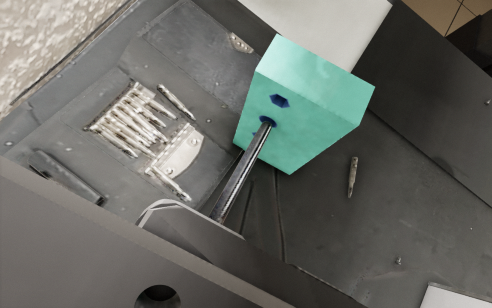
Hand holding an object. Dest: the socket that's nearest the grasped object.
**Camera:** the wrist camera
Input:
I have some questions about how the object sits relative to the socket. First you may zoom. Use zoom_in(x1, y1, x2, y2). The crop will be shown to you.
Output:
zoom_in(200, 100, 300, 200)
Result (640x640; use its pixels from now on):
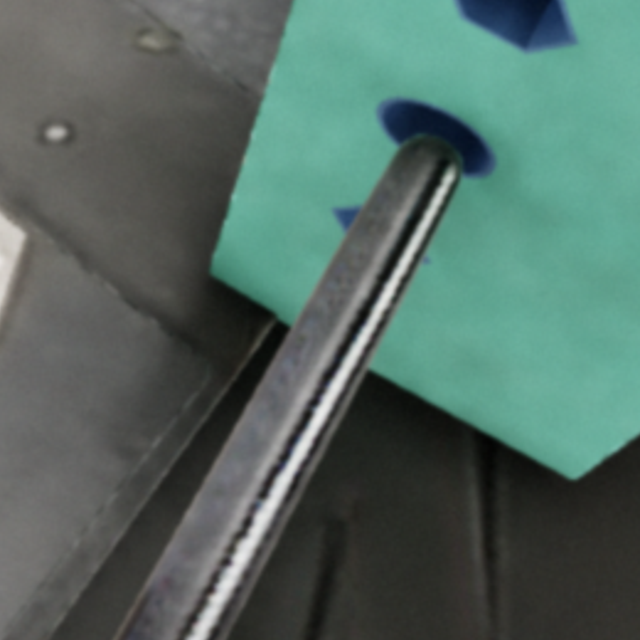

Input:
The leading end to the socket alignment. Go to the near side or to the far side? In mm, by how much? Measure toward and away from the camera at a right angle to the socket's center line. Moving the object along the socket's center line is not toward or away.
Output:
far side, 4.1 mm

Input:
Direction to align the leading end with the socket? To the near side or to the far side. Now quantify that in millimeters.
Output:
far side, 4.1 mm

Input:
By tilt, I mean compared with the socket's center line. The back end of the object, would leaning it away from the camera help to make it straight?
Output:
No

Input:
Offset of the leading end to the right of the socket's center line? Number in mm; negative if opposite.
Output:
0.5
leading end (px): [442, 140]
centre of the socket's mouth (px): [435, 138]
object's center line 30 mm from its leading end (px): [252, 489]
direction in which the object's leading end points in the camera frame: [0.47, -0.85, 0.25]
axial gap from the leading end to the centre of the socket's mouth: 1.8 mm
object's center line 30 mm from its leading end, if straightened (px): [257, 485]
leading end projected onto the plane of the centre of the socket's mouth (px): [453, 121]
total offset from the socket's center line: 4.2 mm
